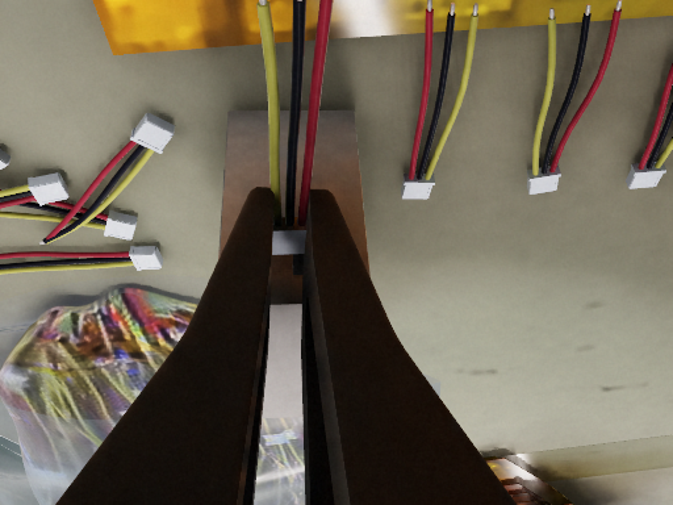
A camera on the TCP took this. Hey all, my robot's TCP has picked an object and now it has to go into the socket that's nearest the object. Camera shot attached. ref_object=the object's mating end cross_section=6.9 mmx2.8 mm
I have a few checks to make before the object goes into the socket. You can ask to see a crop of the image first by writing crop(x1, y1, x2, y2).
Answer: crop(160, 90, 400, 330)
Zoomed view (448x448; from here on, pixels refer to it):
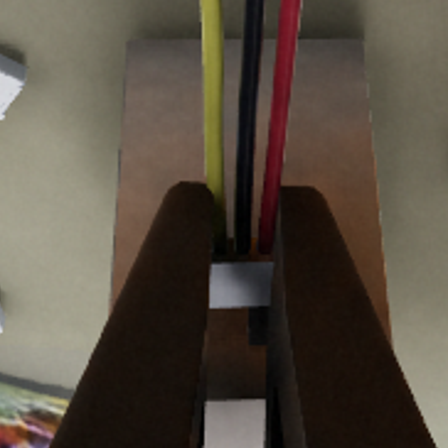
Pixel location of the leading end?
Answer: (238, 296)
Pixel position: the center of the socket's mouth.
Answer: (296, 323)
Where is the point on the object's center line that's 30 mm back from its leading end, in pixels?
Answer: (259, 24)
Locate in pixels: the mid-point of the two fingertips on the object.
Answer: (243, 229)
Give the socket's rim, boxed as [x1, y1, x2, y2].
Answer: [247, 301, 346, 345]
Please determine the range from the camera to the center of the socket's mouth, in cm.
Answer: 11.3 cm
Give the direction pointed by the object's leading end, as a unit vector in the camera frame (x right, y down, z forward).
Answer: [-0.10, 0.60, 0.80]
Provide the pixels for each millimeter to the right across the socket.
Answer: 11.2
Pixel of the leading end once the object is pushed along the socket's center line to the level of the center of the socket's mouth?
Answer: (240, 336)
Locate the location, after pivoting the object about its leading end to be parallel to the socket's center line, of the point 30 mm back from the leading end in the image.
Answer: (229, 24)
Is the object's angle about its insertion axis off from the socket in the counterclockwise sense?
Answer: Yes.
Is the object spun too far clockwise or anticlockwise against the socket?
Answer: anticlockwise
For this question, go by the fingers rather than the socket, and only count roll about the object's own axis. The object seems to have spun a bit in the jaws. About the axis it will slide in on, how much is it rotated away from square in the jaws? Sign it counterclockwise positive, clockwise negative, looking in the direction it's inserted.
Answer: 5°
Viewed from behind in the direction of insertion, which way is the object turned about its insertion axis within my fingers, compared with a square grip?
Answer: Anticlockwise
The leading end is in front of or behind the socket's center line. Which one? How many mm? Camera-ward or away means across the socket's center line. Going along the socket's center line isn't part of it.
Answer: in front, 1.4 mm
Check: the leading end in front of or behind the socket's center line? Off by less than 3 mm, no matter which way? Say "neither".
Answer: neither
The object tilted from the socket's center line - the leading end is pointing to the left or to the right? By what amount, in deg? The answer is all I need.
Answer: left, 4°
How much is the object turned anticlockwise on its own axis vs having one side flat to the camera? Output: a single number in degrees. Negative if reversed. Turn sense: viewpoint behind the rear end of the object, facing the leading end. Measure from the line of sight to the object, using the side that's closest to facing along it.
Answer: +8
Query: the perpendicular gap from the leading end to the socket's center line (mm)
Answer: 5.1 mm
